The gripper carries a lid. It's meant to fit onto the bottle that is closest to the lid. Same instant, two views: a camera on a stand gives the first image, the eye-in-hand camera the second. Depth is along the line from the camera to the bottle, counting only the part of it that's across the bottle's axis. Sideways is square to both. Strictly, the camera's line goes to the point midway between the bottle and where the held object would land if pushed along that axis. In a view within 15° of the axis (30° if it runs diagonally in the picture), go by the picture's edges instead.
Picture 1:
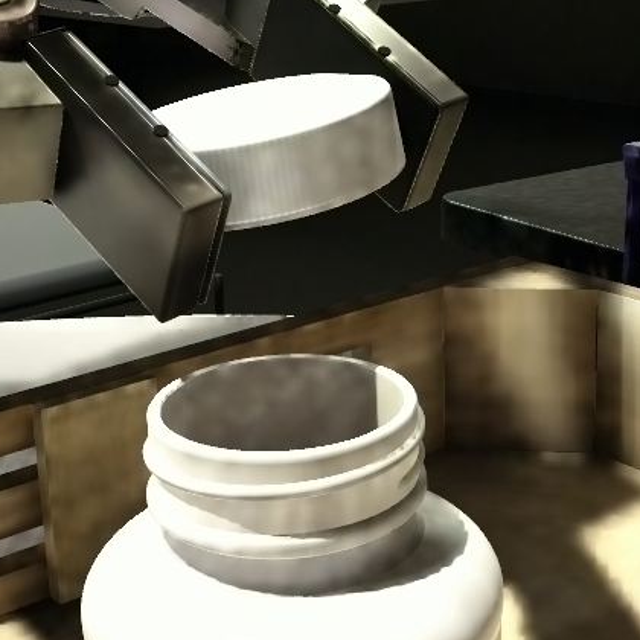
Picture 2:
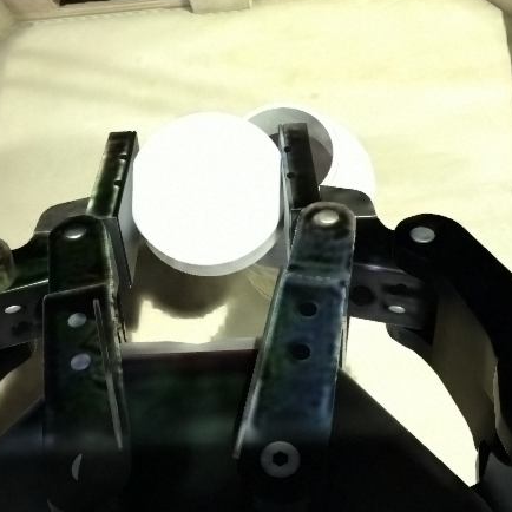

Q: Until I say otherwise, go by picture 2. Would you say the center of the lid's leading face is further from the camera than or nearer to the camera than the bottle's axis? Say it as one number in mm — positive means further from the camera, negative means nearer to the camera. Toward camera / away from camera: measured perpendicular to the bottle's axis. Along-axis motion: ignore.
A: -14.7

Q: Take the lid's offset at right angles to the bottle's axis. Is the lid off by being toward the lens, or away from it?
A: Toward the lens, 14.7 mm.

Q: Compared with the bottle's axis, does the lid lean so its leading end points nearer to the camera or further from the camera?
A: Further

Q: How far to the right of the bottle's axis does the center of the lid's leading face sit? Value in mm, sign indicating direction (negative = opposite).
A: -22.5

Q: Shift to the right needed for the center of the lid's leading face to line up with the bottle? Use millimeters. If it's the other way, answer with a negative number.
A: +22.5

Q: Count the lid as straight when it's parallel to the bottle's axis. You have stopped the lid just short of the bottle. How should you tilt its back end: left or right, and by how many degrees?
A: Left, 6.4°
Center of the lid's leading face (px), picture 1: x=267, y=185
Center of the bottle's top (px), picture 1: x=282, y=399
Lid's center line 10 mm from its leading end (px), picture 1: x=253, y=117
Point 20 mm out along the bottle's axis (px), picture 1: x=275, y=249
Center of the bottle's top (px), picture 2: x=279, y=153
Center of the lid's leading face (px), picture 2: x=211, y=199
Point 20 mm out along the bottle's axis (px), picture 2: x=270, y=122
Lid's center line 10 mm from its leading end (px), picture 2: x=208, y=186
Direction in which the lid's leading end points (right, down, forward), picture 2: [0.05, 0.37, 0.93]
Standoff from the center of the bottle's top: 22.2 mm
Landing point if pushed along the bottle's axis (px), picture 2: x=228, y=226
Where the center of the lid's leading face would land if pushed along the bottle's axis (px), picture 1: x=274, y=332

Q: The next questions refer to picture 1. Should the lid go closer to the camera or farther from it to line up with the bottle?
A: Closer

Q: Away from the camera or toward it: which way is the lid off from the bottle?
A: away
